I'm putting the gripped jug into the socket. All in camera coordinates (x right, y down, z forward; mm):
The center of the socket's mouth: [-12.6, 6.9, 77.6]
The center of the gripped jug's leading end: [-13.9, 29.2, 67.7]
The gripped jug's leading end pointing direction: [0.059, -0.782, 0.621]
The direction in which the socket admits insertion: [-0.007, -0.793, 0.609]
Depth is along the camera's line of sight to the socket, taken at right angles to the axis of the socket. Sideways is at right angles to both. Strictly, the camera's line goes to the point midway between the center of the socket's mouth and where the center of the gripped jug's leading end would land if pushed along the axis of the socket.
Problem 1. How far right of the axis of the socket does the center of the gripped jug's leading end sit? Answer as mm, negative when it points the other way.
0

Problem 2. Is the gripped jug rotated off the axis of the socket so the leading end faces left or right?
Right

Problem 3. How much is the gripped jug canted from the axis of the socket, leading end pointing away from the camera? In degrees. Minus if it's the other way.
0.2

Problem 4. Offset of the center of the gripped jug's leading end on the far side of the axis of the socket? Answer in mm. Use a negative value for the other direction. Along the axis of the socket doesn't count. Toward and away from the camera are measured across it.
6
